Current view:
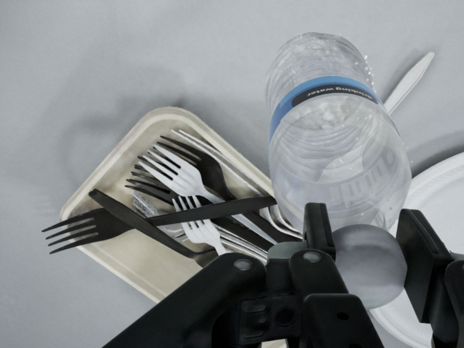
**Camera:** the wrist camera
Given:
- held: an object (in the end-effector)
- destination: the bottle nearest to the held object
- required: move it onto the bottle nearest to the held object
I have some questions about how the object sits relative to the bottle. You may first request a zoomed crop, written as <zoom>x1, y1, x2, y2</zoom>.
<zoom>270, 180, 400, 310</zoom>
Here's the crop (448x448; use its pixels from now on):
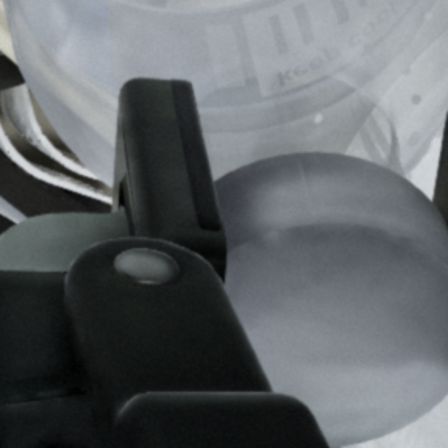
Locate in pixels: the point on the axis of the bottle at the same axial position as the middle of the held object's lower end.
[292, 224]
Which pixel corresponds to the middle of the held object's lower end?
[302, 263]
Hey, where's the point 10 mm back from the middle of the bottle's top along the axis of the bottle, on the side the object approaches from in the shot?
[307, 282]
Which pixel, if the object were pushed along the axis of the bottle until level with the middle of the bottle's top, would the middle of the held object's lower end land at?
[301, 257]
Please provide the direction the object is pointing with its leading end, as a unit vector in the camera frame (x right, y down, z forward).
[0.08, -0.49, 0.87]
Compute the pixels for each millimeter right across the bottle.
10.0
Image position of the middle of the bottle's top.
[291, 219]
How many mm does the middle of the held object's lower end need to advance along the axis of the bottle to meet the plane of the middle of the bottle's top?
1 mm
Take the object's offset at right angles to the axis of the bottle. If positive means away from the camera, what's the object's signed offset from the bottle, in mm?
+5 mm
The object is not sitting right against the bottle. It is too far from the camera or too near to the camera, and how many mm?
Too far from the camera, by 5 mm.
